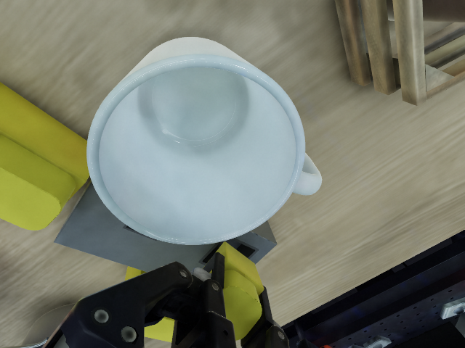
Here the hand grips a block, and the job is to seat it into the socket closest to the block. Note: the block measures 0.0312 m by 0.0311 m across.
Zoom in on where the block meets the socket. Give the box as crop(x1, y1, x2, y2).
crop(140, 138, 350, 348)
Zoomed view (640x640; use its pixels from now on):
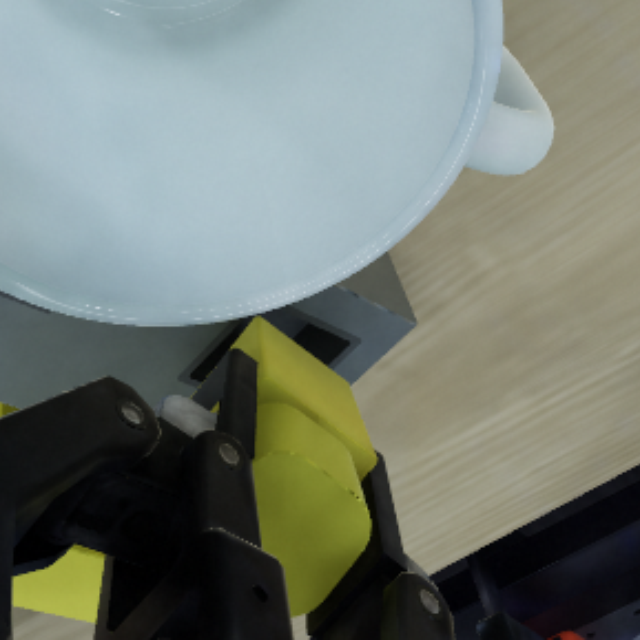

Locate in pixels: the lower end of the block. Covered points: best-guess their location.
[266, 396]

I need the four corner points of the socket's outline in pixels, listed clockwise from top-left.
[260, 301], [352, 342], [279, 411], [187, 377]

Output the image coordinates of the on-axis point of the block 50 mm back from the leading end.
[281, 508]

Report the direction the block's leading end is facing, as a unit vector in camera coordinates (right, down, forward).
[-0.08, -0.07, 0.99]

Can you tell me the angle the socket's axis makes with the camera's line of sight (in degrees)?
50°

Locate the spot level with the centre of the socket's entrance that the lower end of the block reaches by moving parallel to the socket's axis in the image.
[260, 358]

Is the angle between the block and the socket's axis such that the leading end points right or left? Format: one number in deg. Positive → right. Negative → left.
1

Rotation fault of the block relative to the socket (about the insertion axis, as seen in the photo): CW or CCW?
CW

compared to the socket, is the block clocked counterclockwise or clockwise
clockwise

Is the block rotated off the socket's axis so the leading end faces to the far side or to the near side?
far side

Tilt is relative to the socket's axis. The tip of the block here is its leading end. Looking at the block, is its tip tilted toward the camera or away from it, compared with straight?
away

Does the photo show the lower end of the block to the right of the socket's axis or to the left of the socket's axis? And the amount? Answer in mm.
left, 3 mm

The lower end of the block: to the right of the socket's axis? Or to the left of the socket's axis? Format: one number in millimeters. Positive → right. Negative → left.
-3
